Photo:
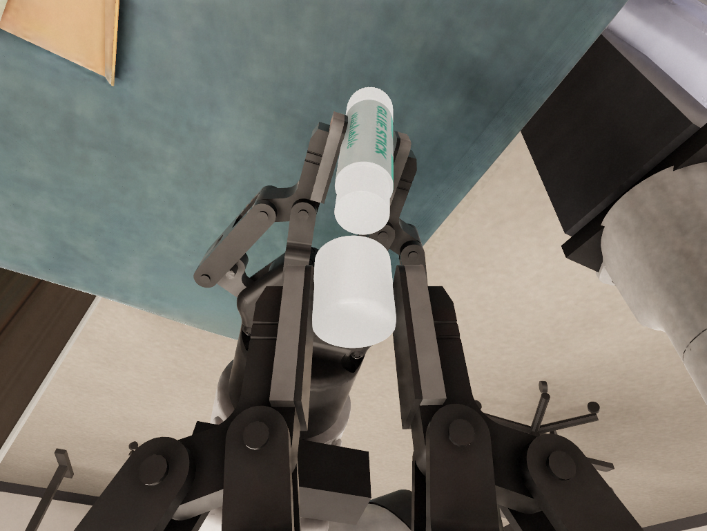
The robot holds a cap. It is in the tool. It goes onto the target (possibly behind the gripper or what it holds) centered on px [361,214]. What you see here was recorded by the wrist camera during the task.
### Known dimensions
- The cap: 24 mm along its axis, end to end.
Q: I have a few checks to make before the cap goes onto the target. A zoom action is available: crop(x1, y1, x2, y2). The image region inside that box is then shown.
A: crop(230, 140, 480, 390)
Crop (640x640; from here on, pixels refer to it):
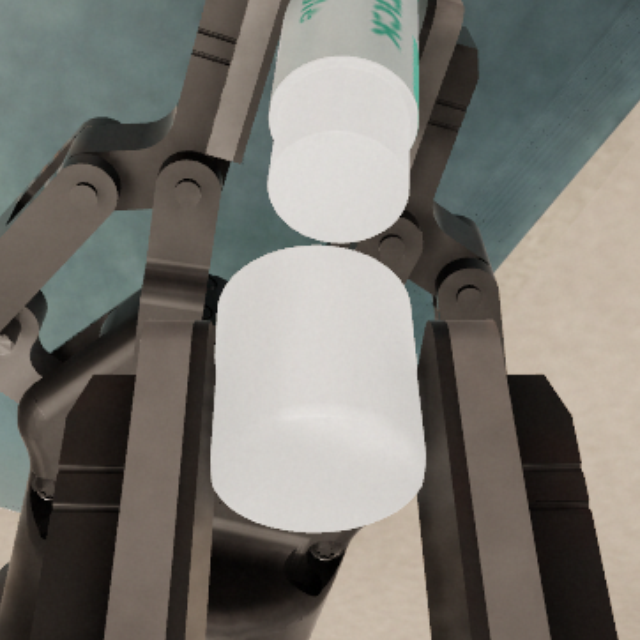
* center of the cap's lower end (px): (314, 313)

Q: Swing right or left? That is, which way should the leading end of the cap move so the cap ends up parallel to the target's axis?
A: right

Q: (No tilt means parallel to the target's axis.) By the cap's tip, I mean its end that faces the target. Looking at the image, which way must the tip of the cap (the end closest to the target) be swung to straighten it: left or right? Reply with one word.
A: right
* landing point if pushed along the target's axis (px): (326, 169)
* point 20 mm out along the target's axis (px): (331, 289)
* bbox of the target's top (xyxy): [266, 133, 408, 243]
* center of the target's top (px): (338, 191)
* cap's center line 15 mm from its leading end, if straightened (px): (305, 409)
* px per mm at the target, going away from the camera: 5.5
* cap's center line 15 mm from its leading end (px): (316, 412)

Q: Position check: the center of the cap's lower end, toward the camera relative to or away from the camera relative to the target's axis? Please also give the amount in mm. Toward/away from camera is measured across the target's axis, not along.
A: 4 mm toward

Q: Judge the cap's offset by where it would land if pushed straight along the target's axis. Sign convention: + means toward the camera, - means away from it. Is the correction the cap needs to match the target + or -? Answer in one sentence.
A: The correction is -.
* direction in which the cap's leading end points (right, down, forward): [-0.02, -0.74, 0.67]
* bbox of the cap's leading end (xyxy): [217, 244, 410, 374]
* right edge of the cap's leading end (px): (410, 315)
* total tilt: 4.9°
